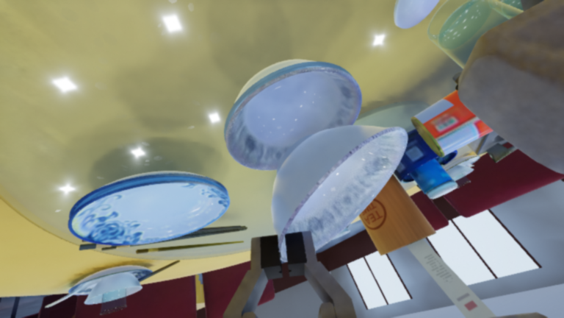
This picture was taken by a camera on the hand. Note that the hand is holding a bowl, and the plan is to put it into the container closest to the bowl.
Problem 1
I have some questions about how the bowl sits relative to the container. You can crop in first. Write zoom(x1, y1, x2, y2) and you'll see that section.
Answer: zoom(120, 0, 420, 300)
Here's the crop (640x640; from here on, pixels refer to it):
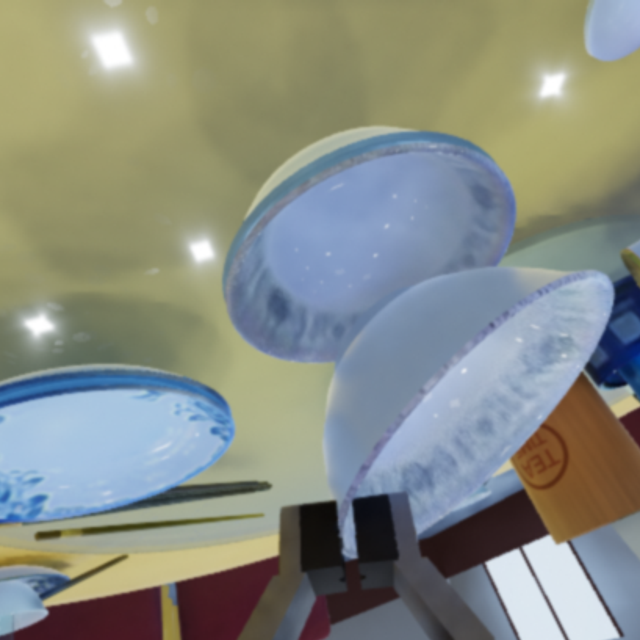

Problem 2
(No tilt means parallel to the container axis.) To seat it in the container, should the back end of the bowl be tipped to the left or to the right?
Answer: left

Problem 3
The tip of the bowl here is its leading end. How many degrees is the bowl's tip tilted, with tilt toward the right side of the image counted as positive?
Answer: -19°

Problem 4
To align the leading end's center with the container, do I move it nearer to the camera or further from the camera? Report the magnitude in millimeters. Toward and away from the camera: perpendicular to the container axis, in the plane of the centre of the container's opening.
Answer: Nearer, 6 mm

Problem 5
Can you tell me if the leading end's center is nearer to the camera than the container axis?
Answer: No

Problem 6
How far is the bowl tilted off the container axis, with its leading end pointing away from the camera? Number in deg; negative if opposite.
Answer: 4

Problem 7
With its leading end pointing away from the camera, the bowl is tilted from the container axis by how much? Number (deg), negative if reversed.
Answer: 4
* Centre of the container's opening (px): (378,280)
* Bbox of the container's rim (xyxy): [233, 152, 510, 360]
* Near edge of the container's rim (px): (331,175)
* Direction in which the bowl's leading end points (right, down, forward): [-0.58, -0.59, 0.56]
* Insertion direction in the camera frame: [-0.33, -0.80, 0.51]
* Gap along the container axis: 23 mm
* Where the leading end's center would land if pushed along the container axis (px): (366,295)
